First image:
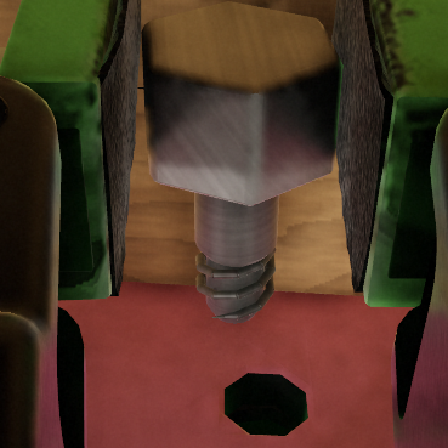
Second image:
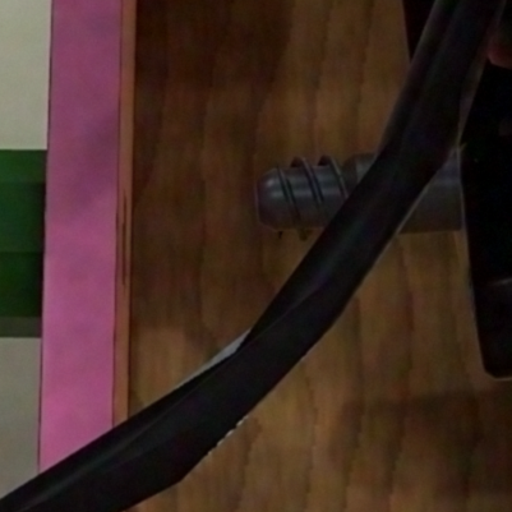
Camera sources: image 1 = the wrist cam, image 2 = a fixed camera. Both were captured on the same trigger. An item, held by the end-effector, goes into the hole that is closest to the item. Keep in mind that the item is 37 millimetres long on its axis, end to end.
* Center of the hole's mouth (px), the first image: [266, 399]
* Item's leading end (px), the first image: [234, 311]
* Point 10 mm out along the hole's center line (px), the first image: [275, 345]
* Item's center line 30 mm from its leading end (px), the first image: [239, 99]
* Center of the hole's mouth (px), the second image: [124, 243]
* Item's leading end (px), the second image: [256, 201]
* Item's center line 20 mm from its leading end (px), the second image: [430, 190]
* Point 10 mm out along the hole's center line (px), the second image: [212, 243]
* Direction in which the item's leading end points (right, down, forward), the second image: [-1.00, 0.06, 0.03]
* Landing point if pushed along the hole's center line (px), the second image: [125, 200]
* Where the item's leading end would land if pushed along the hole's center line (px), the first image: [223, 395]
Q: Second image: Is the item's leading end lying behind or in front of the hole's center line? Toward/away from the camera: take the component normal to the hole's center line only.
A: Behind
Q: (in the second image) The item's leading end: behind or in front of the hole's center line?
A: Behind
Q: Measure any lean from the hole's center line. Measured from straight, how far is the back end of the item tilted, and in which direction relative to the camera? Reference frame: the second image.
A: 3°, away from the camera
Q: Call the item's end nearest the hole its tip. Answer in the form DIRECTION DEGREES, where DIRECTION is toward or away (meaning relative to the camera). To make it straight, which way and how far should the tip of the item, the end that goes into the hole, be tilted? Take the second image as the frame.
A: away 3
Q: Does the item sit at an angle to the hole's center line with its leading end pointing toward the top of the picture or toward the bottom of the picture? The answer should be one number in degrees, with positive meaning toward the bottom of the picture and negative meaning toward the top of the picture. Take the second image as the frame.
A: 4
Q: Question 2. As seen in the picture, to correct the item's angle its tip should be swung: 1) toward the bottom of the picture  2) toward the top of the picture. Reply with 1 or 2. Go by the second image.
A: 2
